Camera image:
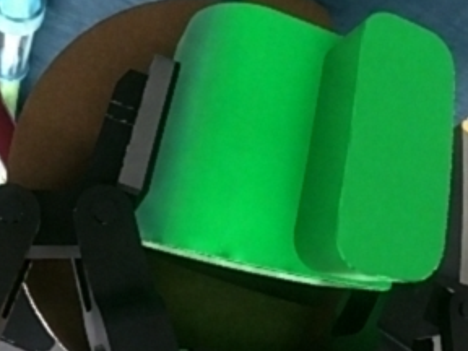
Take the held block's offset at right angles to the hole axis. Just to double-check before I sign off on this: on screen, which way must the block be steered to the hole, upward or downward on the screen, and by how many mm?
Downward, 4.5 mm
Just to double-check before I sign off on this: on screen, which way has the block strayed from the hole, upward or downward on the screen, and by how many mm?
Upward, 4.5 mm
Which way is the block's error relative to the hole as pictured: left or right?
Left
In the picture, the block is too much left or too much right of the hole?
Too much left
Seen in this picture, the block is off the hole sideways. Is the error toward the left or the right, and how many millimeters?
Toward the left, 5.2 mm
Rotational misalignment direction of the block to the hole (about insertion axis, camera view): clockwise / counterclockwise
counterclockwise
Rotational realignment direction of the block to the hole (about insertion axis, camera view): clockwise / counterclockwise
clockwise
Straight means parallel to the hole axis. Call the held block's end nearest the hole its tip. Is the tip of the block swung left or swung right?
It's swung right.
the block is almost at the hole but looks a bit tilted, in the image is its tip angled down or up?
its tip is angled up.
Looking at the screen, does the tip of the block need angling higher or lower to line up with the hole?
Lower
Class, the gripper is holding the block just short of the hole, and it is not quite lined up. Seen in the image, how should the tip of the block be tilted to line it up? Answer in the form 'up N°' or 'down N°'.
down 10°
